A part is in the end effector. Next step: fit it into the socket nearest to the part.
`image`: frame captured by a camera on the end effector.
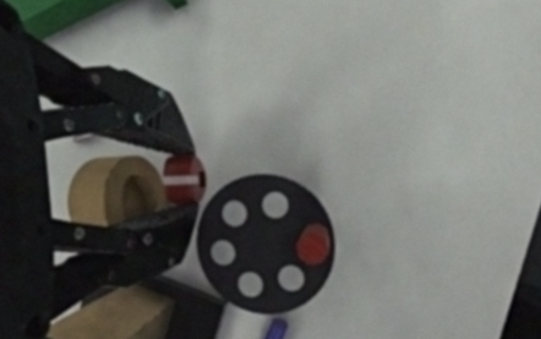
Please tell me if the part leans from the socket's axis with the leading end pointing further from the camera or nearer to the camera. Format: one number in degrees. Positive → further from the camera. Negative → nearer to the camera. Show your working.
If it were straight, the part would be seen about 59° from end-on
It's seen about 66° from end-on
Its tail end leans 66 - 59 = 7° further from the camera, so its leading end points nearer to the camera
Final answer: -7

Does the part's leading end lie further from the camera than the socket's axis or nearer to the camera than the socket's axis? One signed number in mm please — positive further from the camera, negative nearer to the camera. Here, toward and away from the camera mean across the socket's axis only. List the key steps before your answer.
Leading end at (172, 180), socket at (140, 201)
Gap along the axis ≈ 27.1 mm
Pushed straight in, it lands at (137, 181)
Its miss has a component of 1.6 px nearer to the camera
Scale that way ≈ 0.96 px/mm
Offset = 1.6 / 0.96 = 1.7 mm
Final answer: -1.7
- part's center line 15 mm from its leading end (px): (194, 179)
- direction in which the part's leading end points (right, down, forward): [-1.00, 0.03, 0.06]
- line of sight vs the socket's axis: 53°
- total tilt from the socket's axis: 7°
